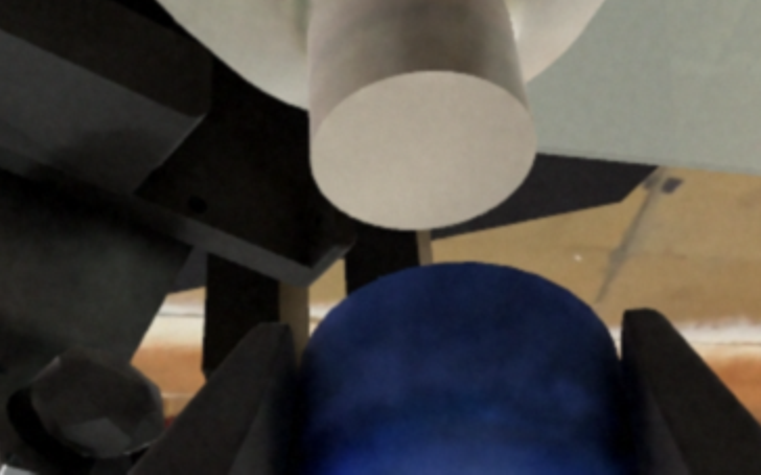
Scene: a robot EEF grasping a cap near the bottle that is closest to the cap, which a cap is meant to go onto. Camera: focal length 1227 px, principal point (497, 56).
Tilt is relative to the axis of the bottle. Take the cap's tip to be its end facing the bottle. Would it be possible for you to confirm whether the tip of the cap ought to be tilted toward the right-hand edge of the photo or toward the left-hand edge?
It ought to be tilted toward the left-hand edge.

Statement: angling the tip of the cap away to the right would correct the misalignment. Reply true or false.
false

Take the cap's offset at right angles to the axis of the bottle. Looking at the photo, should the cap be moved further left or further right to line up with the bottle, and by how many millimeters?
Further left, 1 mm

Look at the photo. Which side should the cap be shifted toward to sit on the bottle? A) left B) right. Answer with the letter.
A

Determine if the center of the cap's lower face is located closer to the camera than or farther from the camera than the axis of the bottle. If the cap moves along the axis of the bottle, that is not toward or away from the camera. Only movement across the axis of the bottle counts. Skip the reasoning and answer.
Closer

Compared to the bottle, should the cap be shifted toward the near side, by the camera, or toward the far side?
Toward the far side, 2 mm.

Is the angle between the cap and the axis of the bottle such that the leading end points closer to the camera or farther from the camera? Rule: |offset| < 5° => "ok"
Farther

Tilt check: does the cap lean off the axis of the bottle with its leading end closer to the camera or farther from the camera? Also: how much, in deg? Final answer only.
11.2° farther

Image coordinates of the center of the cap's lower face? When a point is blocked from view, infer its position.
(460, 385)

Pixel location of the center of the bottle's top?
(424, 155)

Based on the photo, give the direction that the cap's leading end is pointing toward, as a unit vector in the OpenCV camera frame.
[-0.04, -0.51, 0.86]
